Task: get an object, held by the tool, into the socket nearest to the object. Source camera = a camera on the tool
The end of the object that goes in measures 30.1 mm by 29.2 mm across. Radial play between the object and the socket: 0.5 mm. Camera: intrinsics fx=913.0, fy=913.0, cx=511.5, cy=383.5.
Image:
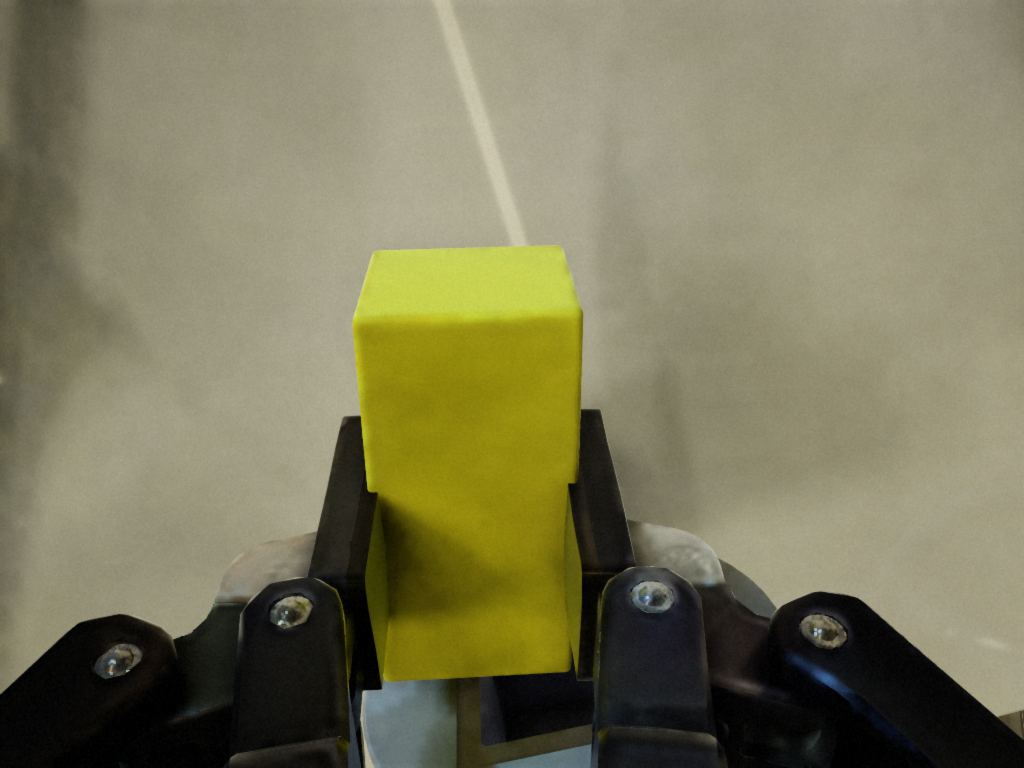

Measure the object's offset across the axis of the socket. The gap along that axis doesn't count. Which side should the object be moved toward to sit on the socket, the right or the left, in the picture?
right
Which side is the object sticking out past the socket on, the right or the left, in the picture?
left
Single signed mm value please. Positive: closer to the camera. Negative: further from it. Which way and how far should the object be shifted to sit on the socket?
9
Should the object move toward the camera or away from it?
toward
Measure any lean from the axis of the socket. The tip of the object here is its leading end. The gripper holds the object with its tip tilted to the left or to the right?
The tip is tilted to the left.
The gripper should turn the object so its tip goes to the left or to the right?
So the tip goes to the right.
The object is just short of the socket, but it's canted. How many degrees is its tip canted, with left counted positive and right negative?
+10°
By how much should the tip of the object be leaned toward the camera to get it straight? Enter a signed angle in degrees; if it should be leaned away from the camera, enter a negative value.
3°
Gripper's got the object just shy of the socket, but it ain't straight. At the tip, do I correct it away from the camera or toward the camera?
Toward
